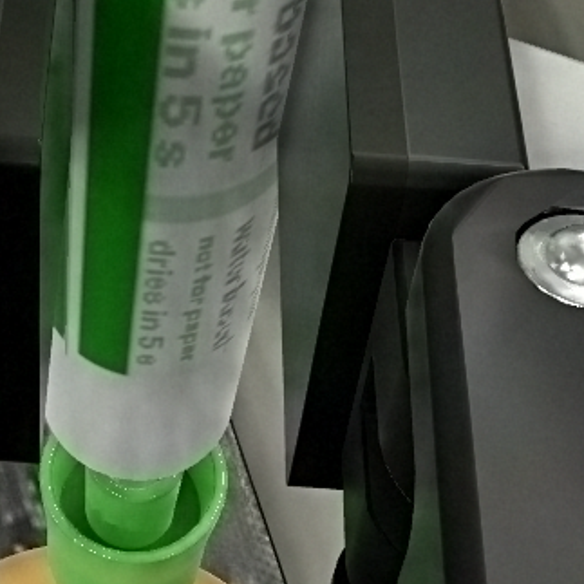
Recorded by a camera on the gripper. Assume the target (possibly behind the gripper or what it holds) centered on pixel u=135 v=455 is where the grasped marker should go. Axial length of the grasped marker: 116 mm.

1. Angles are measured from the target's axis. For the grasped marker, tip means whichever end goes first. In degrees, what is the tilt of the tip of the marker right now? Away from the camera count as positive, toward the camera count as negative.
-3°
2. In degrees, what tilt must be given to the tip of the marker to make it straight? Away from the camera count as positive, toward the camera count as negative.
+3°
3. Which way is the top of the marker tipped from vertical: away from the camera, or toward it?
away
